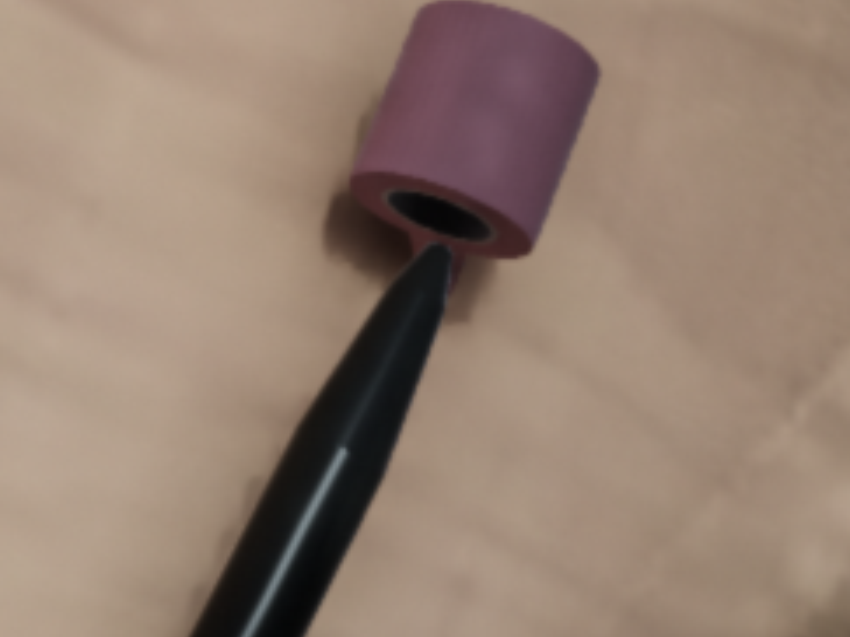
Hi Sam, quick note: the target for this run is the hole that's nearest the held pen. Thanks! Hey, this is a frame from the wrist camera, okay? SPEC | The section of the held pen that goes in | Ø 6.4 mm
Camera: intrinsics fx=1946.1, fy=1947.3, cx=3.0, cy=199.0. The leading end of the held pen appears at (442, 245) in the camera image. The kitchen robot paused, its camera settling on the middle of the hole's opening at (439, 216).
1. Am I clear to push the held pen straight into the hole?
No. Swing the held pen's tail end 4° right, pivoting on its leading end. Move the held pen 0.0012 m left and 0.0079 m away from the camera. Then push it straight in.
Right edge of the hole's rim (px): (491, 236)
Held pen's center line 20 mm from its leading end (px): (338, 456)
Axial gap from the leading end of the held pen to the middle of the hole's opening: 0.0048 m
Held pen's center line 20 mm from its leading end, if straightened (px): (356, 463)
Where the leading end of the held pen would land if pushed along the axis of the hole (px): (462, 194)
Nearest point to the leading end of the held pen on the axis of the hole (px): (419, 264)
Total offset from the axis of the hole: 0.0080 m
